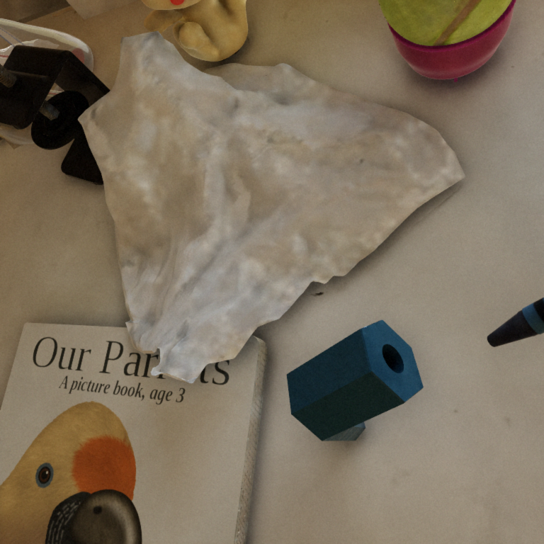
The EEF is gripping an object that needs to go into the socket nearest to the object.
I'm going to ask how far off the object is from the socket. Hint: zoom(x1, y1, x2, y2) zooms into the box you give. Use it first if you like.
zoom(274, 240, 544, 510)
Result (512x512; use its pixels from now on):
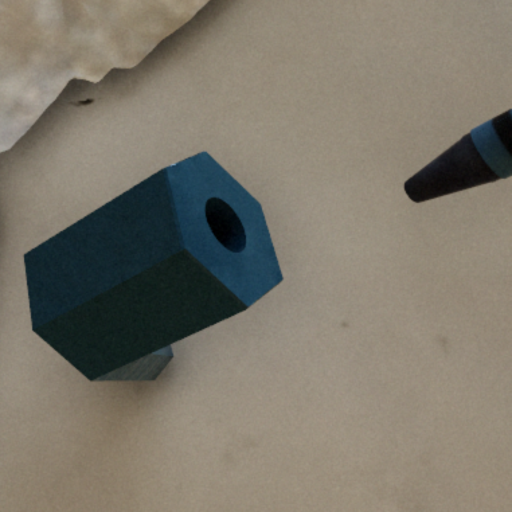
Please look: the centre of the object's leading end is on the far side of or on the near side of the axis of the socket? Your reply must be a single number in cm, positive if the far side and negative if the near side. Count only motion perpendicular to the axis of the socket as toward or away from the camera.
0.1
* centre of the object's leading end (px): [409, 193]
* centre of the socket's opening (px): [225, 224]
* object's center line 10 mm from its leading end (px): [472, 161]
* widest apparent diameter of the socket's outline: 62 px
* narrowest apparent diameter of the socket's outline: 30 px
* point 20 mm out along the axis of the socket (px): [324, 171]
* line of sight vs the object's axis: 70.5°
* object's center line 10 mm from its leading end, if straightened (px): [472, 162]
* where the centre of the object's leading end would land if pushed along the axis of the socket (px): [253, 269]
